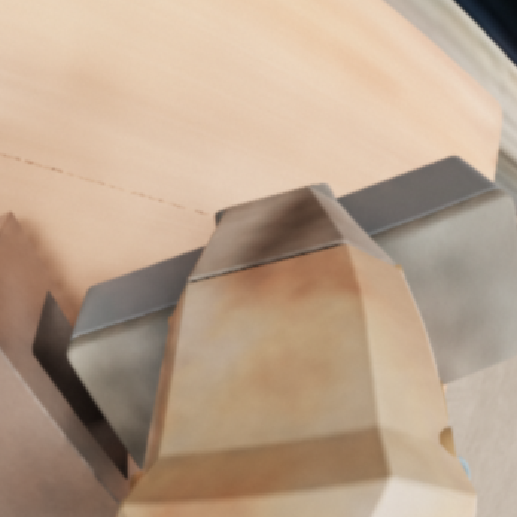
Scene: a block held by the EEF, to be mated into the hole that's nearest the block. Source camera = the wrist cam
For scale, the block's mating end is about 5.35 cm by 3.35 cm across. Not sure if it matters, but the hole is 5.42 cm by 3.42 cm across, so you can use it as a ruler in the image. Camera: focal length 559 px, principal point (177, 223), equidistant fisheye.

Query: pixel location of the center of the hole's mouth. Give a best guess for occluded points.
(86, 386)
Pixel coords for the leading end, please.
(111, 384)
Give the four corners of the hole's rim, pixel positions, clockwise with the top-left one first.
(47, 288), (127, 410), (128, 481), (31, 351)
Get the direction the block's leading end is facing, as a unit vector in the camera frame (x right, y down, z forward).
[-0.92, 0.33, 0.19]
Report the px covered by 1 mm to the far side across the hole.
1.1
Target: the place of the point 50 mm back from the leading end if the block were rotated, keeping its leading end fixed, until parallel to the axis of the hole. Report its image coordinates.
(262, 321)
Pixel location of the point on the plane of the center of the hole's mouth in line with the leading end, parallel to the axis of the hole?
(95, 390)
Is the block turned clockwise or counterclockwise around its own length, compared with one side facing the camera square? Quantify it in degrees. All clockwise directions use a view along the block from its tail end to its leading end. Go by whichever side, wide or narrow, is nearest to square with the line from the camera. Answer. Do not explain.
Counterclockwise, 36 degrees
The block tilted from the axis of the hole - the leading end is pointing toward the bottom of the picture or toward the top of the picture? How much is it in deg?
Up, 6 degrees
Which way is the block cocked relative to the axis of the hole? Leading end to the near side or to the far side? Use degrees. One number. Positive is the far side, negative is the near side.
5
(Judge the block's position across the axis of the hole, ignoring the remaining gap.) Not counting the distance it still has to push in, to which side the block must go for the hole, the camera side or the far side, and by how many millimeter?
To the camera side, 6 mm.
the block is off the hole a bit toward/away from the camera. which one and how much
away, 6 mm
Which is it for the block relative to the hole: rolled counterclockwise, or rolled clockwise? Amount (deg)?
0 degrees
